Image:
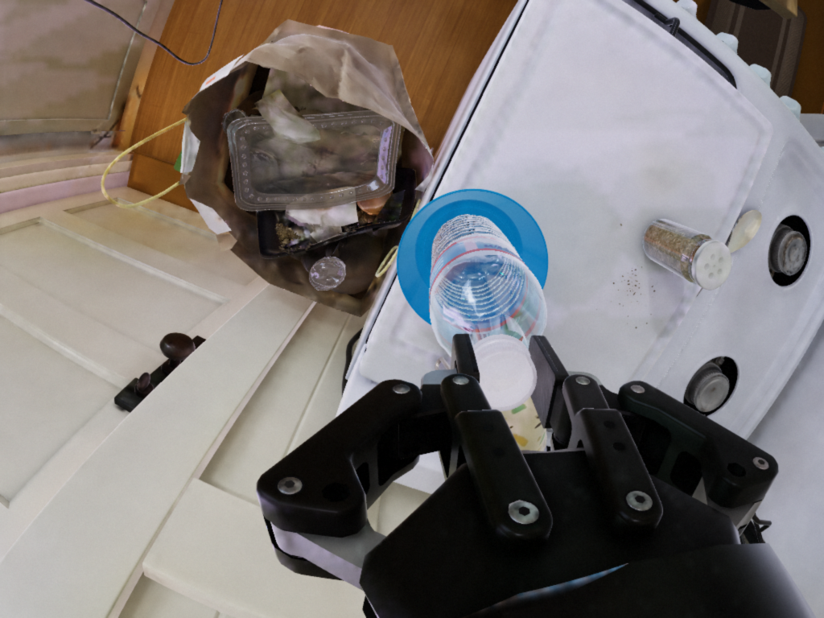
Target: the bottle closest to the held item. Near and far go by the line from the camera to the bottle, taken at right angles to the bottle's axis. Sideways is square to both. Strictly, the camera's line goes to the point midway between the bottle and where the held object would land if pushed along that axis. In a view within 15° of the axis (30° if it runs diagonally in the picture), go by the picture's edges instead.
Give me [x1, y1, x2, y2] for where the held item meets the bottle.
[430, 290, 570, 430]
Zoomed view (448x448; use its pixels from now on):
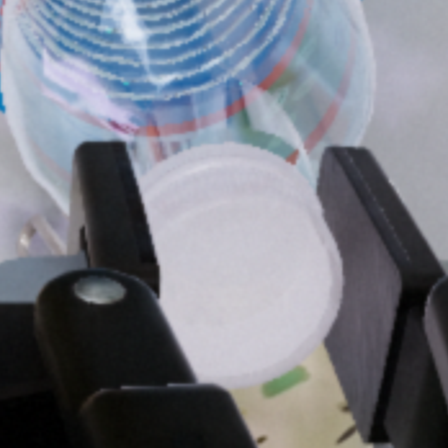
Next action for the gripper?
Tilt the held item's back end 4° to the far side, pivoting on its leading end. Shift the held item 3 mm right. Then guide it straight on.
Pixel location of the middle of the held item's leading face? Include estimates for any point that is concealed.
(218, 245)
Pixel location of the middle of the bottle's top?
(232, 210)
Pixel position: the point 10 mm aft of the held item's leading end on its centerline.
(230, 279)
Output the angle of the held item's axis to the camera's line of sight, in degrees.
27
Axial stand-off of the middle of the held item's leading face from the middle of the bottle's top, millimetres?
7 mm
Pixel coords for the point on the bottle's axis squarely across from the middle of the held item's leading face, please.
(240, 235)
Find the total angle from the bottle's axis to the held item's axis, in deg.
4
